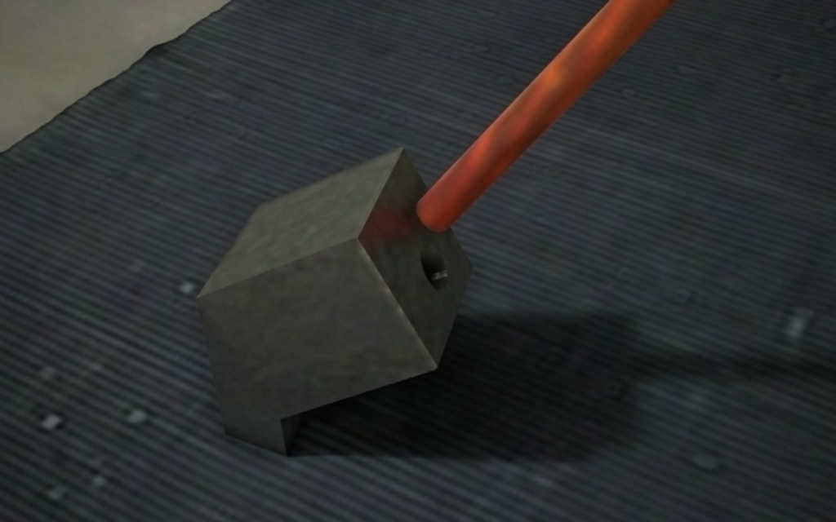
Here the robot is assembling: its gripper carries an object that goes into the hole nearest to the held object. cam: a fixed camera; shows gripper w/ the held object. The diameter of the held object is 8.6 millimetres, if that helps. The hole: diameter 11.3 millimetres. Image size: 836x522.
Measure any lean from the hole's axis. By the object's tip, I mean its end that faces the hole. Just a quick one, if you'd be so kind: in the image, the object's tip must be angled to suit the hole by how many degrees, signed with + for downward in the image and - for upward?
-19°

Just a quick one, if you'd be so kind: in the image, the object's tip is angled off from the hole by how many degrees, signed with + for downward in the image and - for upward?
+19°

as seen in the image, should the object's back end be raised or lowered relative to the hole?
it should be lowered.

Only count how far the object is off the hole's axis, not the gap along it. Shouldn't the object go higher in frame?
No

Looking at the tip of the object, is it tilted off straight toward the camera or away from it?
Away

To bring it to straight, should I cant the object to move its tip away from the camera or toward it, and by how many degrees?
Tip toward the camera, 18°

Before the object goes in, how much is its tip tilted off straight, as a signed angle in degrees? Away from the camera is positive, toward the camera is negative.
+18°
